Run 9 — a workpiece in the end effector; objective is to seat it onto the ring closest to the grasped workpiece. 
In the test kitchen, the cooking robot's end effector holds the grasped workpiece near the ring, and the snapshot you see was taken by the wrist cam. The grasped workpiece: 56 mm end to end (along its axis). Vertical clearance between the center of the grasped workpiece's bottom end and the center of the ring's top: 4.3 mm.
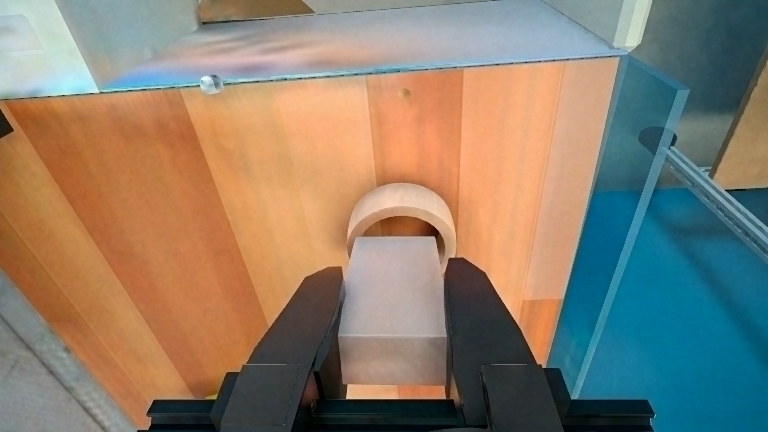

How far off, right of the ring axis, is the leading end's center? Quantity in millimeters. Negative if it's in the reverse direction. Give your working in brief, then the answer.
Leading end at x=395, y=273, ring at x=401, y=250
Gap along the axis ≈ 4.3 mm
Pushed straight on, it lands at x=395, y=264
Its miss has a component of 6.1 px left
Scale that way ≈ 2.71 px/mm
Offset = 6.1 / 2.71 = 2.3 mm
Final answer: -2.3
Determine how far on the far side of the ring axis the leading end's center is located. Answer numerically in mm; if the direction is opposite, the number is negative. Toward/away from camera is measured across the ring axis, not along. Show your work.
Leading end at x=395, y=273, ring at x=401, y=250
Gap along the axis ≈ 4.3 mm
Pushed straight on, it lands at x=395, y=264
Its miss has a component of 13.9 px away from the camera
Scale that way ≈ 2.01 px/mm
Offset = 13.9 / 2.01 = 6.9 mm
Final answer: 6.9
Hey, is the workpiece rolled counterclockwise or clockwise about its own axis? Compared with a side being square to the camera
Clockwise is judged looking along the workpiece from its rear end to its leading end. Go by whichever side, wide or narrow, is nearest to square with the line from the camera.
Counterclockwise
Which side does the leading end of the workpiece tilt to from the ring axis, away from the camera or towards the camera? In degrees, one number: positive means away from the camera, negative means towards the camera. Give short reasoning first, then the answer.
If it were straight, the workpiece would be seen about 44° from end-on
It's seen about 29° from end-on
Its rear end leans 44 - 29 = 15° towards the camera, so its leading end points away from the camera
Final answer: 15
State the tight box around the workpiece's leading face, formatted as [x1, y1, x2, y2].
[355, 235, 435, 307]
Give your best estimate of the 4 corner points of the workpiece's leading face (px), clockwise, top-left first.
x=355, y=235, x=435, y=235, x=433, y=307, x=359, y=307
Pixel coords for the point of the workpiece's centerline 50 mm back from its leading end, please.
x=392, y=369
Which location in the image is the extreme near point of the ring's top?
x=401, y=205
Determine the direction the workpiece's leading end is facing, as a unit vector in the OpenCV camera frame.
[0.04, -0.36, 0.93]
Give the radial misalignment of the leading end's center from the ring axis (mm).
7.2 mm
